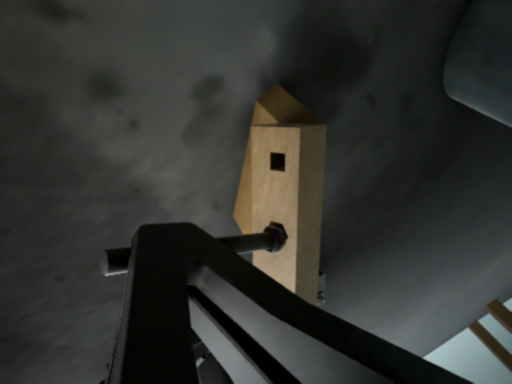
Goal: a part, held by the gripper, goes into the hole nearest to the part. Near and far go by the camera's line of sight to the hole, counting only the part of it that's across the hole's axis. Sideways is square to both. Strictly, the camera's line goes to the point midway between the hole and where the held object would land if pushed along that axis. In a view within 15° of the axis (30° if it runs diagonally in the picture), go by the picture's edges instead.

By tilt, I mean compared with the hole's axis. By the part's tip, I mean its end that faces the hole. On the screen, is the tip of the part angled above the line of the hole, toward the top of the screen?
No
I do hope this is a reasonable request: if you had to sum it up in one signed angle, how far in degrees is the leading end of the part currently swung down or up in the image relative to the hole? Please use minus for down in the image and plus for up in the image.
-15°
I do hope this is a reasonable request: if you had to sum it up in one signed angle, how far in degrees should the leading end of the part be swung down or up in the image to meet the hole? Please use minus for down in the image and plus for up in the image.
+15°
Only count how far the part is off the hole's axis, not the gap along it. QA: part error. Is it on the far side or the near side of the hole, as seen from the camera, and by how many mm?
Near side, 9.3 mm
